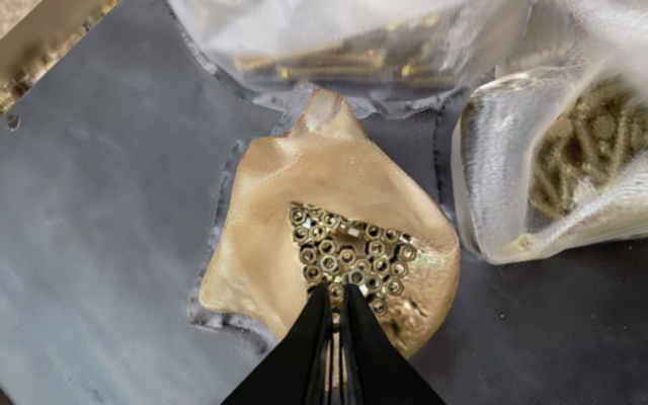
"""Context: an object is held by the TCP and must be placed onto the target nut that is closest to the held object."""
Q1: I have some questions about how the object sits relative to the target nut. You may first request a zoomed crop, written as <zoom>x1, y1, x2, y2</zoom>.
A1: <zoom>280, 260, 390, 370</zoom>
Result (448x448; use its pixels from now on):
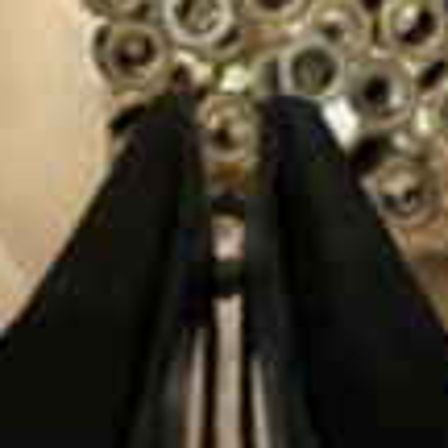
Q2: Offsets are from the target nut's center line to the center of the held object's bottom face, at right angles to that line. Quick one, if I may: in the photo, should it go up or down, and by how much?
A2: Up, 2.3 mm
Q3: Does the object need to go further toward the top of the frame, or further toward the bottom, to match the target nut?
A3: Further toward the top
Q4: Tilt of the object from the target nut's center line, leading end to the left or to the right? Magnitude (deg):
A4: Hard to tell from this view: probably between 20° left and 10° right. I'd look again from closer, or from another side.
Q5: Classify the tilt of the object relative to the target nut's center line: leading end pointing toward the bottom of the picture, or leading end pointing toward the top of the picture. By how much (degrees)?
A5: Unclear from this view: probably between 8° up and 21° down. I'd look again from closer, or from another side.
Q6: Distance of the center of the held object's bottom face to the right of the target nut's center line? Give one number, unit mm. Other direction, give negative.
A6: -0.1
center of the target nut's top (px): (228, 130)
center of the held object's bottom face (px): (224, 231)
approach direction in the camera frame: [0.05, 0.13, 0.99]
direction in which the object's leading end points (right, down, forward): [0.04, 0.04, 1.00]
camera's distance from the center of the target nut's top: 14.3 cm
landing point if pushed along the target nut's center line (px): (227, 151)
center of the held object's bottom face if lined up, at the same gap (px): (225, 203)
